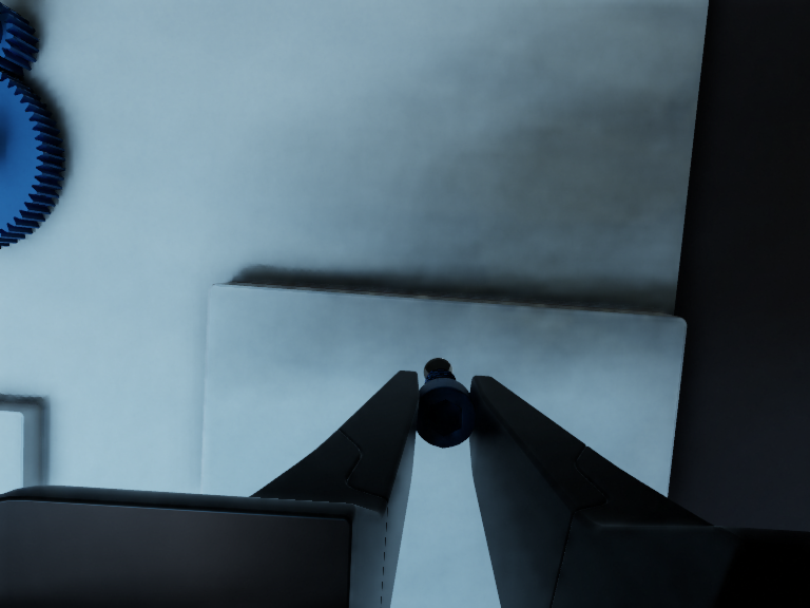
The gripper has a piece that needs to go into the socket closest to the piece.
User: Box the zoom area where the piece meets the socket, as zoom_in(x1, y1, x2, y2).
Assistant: zoom_in(390, 320, 500, 430)
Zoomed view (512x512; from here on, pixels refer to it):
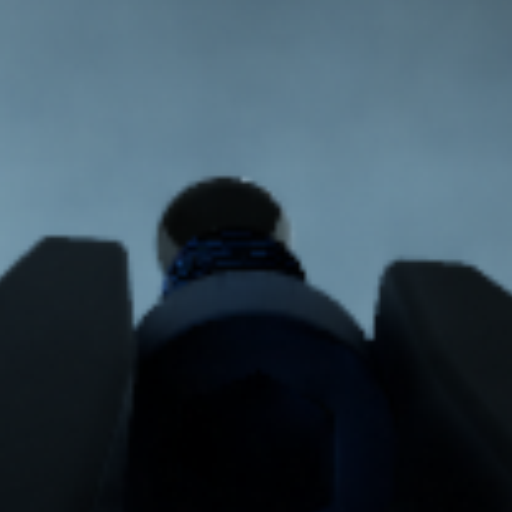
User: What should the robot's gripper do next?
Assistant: Move the piece 2.6 mm down in the image. Then guide it straight in.
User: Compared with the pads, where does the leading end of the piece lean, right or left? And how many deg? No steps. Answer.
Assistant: 3° right
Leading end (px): x=234, y=297
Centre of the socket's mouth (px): x=224, y=244
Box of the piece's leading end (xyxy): [160, 223, 310, 370]
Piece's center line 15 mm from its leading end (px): x=244, y=372
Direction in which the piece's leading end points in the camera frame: [0.04, -0.08, 1.00]
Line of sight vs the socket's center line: 12°
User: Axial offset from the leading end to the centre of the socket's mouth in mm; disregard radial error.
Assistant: Hard to tell from nearly end-on: roughly 15 to 31 mm. A look from the side would help.
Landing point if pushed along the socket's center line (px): x=223, y=206
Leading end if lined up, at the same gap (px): x=237, y=342
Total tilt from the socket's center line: 1°
